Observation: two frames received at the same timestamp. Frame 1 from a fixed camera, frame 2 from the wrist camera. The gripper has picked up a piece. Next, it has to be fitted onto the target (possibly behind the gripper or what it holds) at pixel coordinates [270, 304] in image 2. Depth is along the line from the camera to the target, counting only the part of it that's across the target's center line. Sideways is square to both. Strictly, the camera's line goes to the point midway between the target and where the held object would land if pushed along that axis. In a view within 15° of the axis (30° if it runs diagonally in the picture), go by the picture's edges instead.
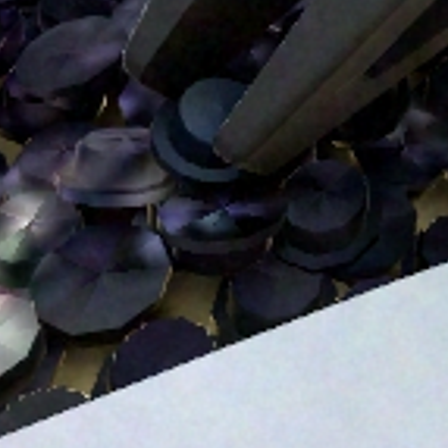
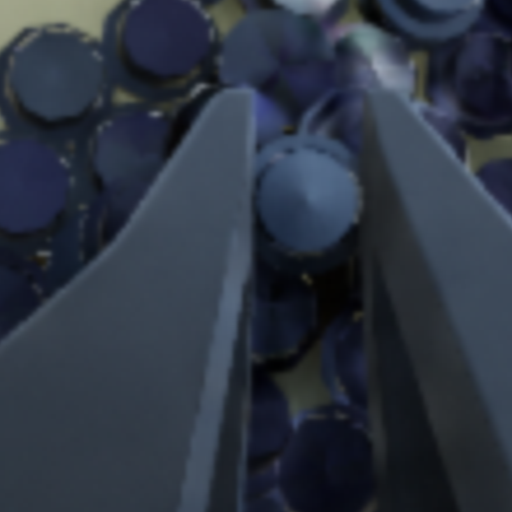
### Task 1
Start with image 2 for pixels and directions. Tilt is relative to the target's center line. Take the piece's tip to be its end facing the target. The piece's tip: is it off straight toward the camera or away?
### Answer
Away, by 14°.
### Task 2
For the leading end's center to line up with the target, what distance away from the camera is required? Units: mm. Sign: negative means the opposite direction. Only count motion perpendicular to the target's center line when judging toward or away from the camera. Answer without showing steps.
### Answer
-6
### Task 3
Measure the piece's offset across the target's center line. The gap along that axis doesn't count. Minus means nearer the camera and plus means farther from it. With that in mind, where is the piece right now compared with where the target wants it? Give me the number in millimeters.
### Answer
+6 mm
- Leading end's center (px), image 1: [210, 139]
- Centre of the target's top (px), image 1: [275, 140]
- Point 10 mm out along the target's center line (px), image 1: [281, 77]
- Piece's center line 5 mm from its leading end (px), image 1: [222, 109]
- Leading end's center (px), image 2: [305, 203]
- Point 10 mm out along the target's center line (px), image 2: [297, 295]
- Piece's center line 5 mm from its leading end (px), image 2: [307, 200]
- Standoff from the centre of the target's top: 6 mm
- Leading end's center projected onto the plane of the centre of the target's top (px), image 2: [289, 213]
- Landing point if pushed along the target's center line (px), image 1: [208, 177]
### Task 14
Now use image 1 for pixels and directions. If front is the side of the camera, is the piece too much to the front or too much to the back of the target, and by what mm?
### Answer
Too much to the front, 5 mm.
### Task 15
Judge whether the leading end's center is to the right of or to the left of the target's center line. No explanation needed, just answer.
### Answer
Left
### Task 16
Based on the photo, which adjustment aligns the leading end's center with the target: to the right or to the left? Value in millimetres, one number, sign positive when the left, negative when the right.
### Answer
-7
